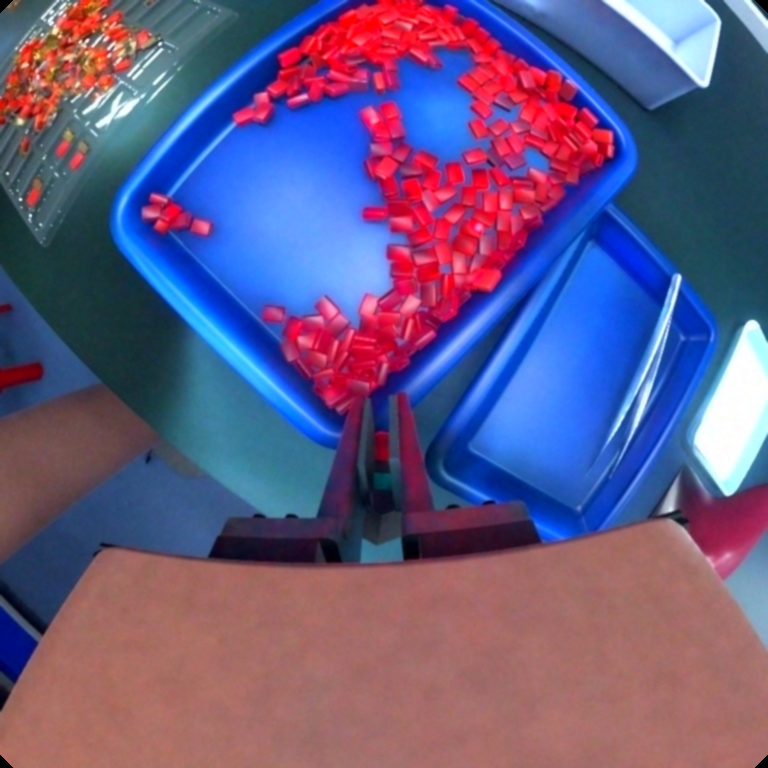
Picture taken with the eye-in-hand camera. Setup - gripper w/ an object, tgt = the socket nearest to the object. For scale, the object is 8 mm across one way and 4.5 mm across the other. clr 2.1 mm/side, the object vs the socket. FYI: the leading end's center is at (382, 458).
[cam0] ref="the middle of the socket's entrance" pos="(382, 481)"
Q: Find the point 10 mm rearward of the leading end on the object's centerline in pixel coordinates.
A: (385, 437)

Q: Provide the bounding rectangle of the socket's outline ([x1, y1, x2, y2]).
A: [367, 473, 396, 488]

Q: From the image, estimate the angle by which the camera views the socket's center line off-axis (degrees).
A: 47

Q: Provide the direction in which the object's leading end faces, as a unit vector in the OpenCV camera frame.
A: [-0.10, 0.94, 0.32]

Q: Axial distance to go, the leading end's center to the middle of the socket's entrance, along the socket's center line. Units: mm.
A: 8 mm

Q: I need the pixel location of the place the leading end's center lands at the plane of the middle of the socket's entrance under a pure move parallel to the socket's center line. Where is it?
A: (380, 472)

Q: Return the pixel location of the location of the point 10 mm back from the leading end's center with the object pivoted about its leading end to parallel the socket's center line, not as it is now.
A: (385, 439)

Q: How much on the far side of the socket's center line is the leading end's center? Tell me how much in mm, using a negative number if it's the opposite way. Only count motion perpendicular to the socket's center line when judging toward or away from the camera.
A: 5

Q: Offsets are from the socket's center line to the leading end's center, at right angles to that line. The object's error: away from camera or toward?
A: Away from the camera.

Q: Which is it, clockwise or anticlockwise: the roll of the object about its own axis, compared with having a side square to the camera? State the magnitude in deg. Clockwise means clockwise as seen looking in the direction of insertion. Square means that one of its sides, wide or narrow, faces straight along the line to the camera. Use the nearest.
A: 2° anticlockwise

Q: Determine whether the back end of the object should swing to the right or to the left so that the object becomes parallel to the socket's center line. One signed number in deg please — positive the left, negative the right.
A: -2

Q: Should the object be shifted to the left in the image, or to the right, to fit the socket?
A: It should be shifted to the right.

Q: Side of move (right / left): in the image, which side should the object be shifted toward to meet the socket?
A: Right

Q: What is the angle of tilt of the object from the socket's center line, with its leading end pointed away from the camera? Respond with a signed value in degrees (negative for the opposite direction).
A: -9

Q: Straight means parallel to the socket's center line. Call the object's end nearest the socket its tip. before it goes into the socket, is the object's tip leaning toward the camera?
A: yes
